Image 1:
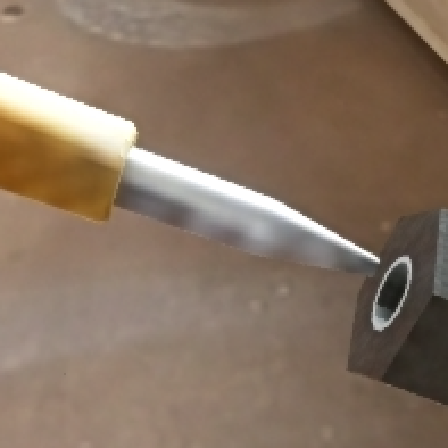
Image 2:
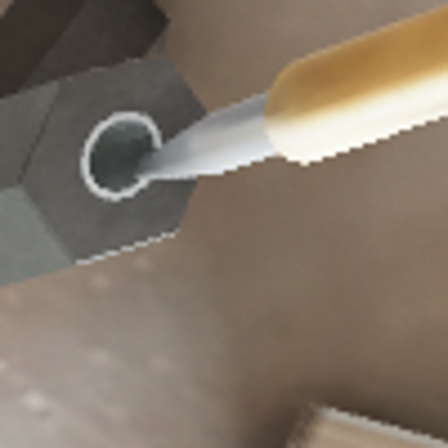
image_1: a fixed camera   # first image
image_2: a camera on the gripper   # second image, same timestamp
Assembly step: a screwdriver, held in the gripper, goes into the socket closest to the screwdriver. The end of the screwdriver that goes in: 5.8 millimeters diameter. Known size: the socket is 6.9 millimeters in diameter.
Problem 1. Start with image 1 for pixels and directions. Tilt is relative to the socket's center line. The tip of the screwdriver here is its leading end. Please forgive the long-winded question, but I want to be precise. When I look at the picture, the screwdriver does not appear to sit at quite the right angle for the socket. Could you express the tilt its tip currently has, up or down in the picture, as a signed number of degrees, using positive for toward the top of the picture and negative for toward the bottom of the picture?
+2°
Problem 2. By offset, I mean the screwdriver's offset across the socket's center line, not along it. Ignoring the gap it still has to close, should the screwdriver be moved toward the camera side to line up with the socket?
Yes
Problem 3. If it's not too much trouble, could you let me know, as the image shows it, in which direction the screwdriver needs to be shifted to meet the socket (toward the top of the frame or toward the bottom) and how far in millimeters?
Toward the bottom of the frame, 1.8 mm
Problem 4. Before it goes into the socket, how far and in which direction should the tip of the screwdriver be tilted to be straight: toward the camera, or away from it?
4° away from the camera
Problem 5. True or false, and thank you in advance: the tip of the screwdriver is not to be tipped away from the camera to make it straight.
False
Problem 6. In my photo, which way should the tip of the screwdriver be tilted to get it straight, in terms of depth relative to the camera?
Away from the camera
